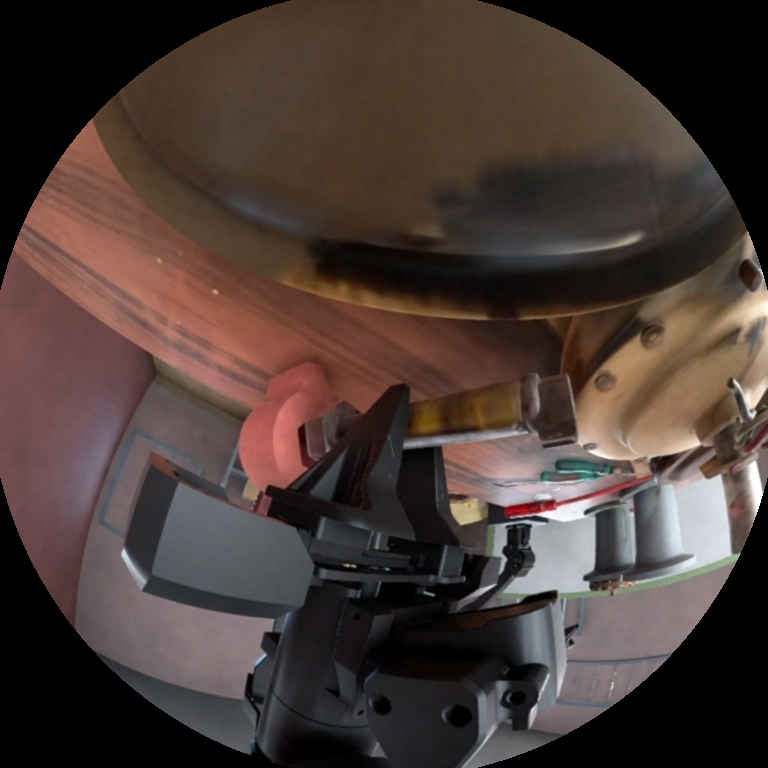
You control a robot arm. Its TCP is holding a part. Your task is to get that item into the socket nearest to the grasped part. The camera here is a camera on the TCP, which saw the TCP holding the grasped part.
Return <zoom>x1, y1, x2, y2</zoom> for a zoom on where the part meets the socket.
<zoom>160, 300, 550, 690</zoom>
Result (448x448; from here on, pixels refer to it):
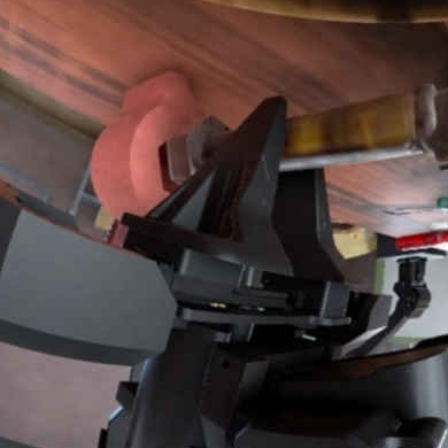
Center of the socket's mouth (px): [187, 165]
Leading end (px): [194, 157]
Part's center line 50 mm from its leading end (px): [262, 148]
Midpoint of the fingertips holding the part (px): [288, 111]
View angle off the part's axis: 38.8°
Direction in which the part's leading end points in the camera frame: [-0.76, 0.22, 0.61]
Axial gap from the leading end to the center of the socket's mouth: 4 mm
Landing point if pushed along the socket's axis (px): [189, 158]
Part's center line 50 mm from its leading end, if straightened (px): [267, 146]
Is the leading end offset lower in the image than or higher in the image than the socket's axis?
Higher
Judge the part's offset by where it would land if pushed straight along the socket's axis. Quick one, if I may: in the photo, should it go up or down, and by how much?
Down, 4 mm
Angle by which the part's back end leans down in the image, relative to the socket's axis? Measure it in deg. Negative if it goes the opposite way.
0.6
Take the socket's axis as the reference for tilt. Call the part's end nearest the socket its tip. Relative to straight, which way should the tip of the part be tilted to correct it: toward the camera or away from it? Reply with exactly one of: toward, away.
toward
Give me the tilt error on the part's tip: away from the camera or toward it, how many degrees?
Away from the camera, 4.5°
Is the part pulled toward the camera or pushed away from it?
pushed
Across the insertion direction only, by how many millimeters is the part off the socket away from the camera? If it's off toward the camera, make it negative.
+3 mm
